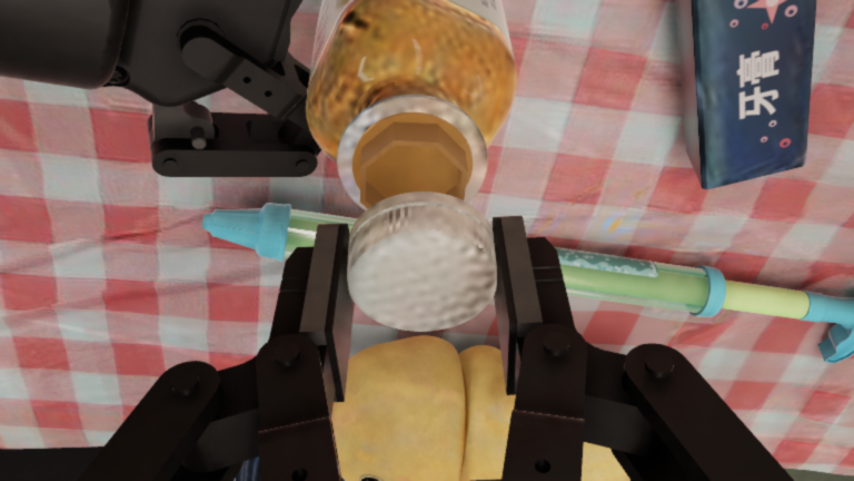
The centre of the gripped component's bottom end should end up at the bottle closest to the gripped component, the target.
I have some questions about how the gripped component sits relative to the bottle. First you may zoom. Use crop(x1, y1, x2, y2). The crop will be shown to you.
crop(270, 80, 550, 360)
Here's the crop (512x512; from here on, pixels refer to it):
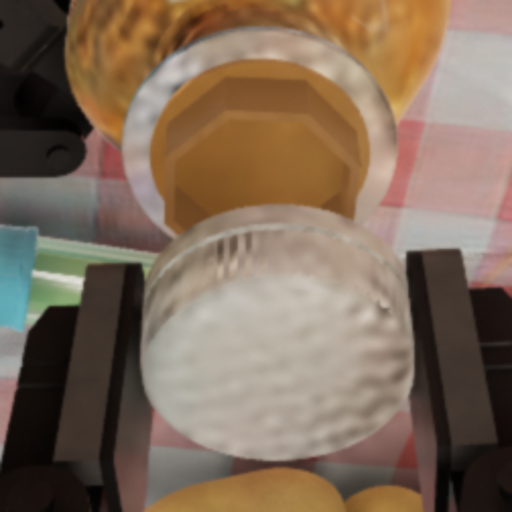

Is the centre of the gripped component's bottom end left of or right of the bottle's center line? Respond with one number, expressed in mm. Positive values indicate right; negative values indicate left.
1.6

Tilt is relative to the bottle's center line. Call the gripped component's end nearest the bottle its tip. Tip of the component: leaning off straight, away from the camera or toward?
Toward

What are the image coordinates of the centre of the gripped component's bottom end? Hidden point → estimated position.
[277, 303]

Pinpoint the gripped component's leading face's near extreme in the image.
[273, 203]

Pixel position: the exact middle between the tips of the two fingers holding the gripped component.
[277, 339]

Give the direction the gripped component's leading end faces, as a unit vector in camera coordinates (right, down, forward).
[-0.02, -0.71, 0.70]

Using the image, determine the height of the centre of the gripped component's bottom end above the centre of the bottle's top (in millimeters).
24.3

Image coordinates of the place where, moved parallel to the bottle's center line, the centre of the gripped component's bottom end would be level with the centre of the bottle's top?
[272, 198]

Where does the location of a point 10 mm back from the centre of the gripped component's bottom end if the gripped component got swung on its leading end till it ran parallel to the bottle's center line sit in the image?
[279, 352]

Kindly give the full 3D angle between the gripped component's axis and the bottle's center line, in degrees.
7
